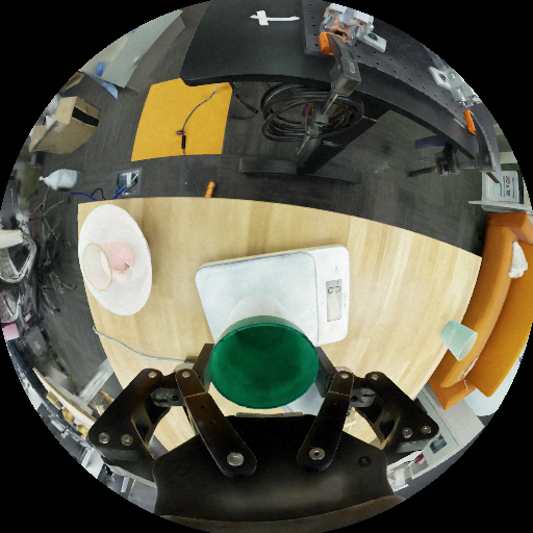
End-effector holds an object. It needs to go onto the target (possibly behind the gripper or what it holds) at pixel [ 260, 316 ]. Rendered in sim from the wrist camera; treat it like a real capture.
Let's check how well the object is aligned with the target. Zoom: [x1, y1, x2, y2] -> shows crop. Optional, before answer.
[100, 170, 370, 440]
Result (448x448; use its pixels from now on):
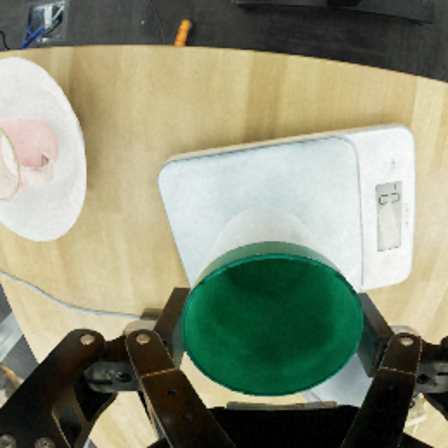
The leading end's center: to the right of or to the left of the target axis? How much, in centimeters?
left, 0.16 cm
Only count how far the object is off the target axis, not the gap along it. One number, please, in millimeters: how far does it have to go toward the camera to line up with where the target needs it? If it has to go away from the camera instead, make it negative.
-8.9 mm
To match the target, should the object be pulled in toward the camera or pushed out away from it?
Pushed out
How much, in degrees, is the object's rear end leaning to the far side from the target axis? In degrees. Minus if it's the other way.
-11
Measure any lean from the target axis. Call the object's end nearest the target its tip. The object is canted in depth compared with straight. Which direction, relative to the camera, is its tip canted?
Away from the camera
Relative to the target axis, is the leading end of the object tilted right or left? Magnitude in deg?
left, 3 degrees
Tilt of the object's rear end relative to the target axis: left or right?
right
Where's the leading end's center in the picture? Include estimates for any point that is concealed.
(264, 250)
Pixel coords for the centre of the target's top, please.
(267, 242)
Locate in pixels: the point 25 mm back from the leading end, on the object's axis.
(265, 265)
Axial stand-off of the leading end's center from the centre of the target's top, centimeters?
Hard to tell at this size: roughly 0.60 to 3.10 cm. A closer look would help.
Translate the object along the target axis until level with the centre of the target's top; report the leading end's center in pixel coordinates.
(265, 232)
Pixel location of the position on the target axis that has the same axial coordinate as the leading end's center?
(266, 261)
